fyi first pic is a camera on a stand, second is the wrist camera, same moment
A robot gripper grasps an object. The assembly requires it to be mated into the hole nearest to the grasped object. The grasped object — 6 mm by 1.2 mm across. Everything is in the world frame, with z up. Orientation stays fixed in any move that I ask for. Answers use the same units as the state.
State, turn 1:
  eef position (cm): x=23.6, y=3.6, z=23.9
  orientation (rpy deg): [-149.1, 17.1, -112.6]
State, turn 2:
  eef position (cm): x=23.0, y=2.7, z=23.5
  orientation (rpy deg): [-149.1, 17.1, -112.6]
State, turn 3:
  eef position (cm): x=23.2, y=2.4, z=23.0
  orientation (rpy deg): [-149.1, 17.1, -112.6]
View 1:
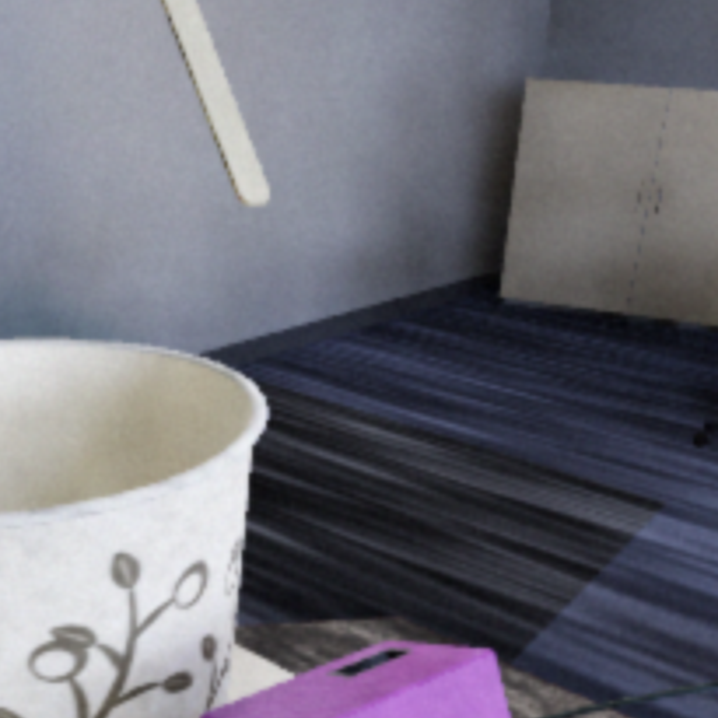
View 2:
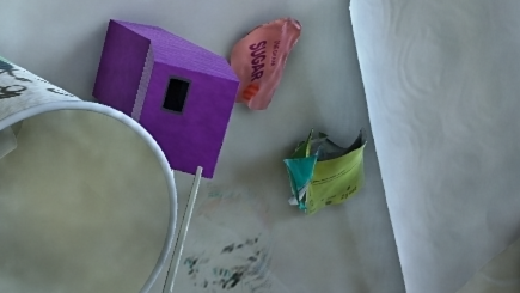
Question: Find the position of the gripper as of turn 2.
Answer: x=23.0, y=2.7, z=23.5
